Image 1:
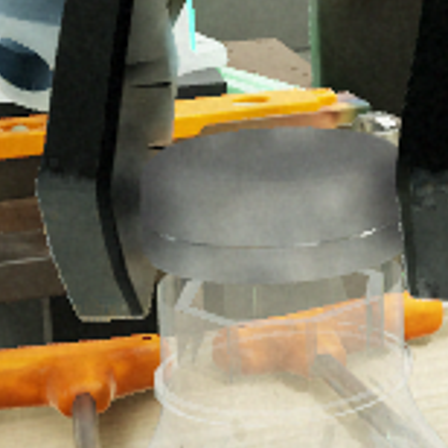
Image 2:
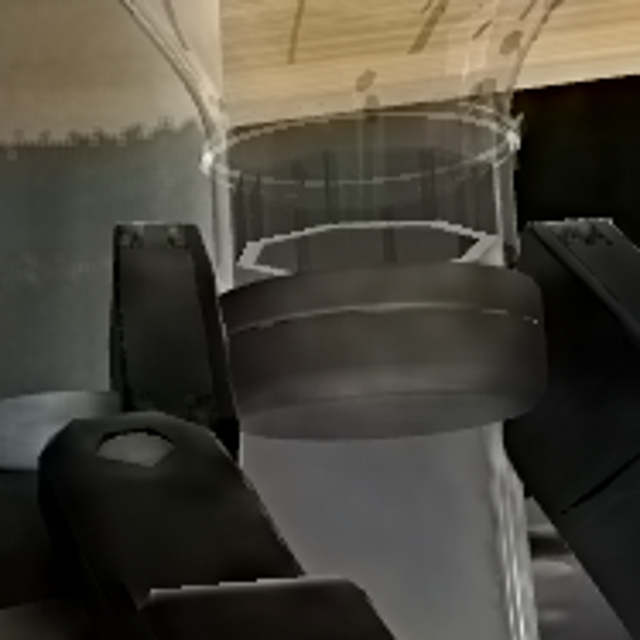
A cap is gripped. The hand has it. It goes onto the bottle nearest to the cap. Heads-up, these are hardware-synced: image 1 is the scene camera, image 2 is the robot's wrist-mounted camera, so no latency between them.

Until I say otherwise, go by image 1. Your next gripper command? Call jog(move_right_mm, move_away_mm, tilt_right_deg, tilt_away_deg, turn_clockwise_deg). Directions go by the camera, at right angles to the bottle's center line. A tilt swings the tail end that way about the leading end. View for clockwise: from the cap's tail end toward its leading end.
jog(0.0, -1.5, -1, -1, 0)
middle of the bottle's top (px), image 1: (281, 290)
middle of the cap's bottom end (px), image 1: (279, 244)
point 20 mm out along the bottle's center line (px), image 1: (272, 95)
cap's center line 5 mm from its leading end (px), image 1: (278, 196)
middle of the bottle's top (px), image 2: (364, 251)
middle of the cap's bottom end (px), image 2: (368, 299)
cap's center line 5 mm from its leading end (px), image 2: (373, 361)
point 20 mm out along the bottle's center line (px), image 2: (380, 498)
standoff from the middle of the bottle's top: 4 mm
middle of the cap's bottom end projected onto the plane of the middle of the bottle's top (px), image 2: (364, 247)
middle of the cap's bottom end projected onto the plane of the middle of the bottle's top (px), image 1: (281, 285)
